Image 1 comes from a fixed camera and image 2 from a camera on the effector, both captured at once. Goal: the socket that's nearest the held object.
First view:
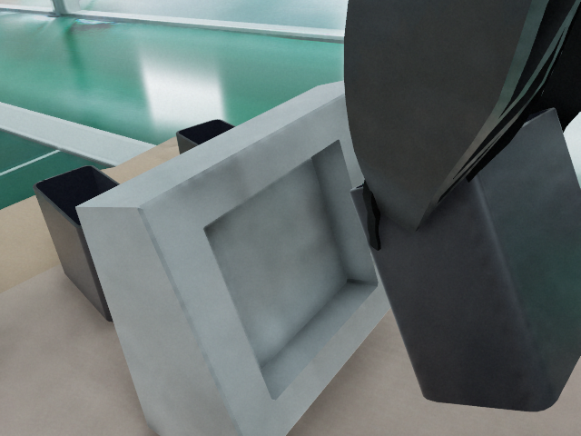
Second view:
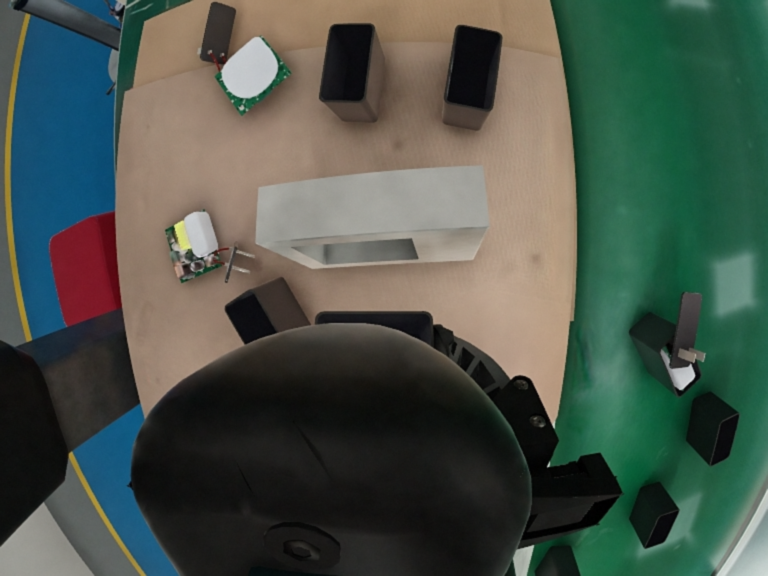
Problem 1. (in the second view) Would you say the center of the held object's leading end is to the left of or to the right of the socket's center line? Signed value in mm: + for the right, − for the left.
+6.8

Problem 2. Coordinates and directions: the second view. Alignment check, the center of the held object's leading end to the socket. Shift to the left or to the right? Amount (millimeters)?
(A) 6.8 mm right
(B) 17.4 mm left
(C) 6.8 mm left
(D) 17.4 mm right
C

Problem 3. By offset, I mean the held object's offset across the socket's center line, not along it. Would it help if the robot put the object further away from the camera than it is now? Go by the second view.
Yes

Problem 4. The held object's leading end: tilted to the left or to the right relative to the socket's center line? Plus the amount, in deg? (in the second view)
2° right

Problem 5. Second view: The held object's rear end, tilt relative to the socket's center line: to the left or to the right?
Left

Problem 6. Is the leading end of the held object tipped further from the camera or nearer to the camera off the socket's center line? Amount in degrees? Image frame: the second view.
12° further

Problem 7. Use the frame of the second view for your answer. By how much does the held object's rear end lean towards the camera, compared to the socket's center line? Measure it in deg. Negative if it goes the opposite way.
+12

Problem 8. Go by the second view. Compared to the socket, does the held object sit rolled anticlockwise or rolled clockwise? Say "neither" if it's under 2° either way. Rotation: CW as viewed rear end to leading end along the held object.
Clockwise

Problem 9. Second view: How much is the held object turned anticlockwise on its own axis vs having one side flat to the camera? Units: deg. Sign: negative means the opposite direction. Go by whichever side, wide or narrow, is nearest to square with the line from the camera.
+2
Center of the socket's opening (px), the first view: [308, 262]
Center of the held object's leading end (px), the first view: [438, 254]
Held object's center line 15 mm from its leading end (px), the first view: [494, 246]
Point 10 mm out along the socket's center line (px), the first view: [335, 264]
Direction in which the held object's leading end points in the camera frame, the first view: [-0.67, 0.18, 0.73]
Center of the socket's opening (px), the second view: [360, 253]
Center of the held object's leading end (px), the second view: [375, 323]
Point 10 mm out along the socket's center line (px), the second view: [361, 271]
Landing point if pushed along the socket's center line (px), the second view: [373, 252]
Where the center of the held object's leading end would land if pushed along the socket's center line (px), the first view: [320, 245]

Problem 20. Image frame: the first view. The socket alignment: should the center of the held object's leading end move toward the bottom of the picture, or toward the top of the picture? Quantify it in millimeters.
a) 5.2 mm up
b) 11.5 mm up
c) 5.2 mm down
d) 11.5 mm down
c

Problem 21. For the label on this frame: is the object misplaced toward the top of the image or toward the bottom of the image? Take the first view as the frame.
Top

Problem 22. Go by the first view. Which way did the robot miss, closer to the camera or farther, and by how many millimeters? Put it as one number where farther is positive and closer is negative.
+5.2 mm

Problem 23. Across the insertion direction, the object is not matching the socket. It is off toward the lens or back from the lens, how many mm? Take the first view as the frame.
Back from the lens, 5.2 mm.
